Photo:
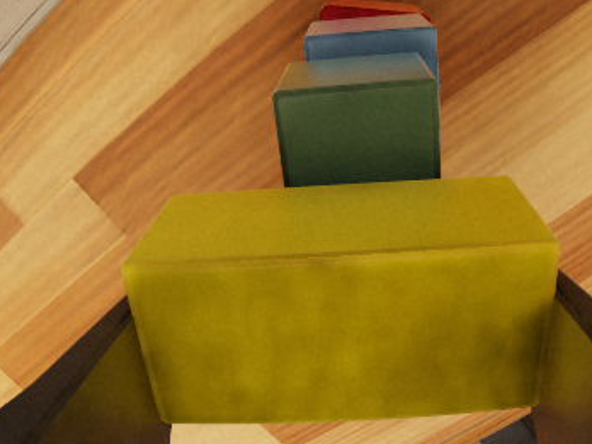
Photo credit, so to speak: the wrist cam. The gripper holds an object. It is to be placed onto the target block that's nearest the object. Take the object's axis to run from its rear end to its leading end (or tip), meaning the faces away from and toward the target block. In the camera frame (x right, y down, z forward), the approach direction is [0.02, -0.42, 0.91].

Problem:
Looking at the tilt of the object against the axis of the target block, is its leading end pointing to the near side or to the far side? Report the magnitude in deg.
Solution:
far side, 2°

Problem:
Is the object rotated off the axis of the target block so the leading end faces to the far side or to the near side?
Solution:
far side

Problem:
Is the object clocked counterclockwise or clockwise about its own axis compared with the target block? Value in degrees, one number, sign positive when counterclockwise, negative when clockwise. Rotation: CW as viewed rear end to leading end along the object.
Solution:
-2

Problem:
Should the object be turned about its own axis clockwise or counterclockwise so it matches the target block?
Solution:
counterclockwise

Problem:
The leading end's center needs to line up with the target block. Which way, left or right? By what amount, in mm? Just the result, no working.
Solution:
right, 3 mm

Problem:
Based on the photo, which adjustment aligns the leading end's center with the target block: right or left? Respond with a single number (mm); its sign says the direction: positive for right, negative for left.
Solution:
3

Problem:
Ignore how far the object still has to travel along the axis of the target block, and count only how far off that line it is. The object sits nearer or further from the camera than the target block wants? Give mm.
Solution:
Further, 15 mm.

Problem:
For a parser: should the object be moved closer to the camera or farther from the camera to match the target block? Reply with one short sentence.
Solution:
It should be moved closer to the camera.

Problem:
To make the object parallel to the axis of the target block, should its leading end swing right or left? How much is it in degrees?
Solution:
0°
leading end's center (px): (343, 258)
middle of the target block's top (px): (361, 164)
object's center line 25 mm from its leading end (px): (344, 334)
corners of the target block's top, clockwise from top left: (271, 94), (437, 79), (442, 229), (291, 241)
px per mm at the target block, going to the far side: 5.2
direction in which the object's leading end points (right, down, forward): [0.01, -0.38, 0.93]
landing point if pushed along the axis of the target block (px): (344, 240)
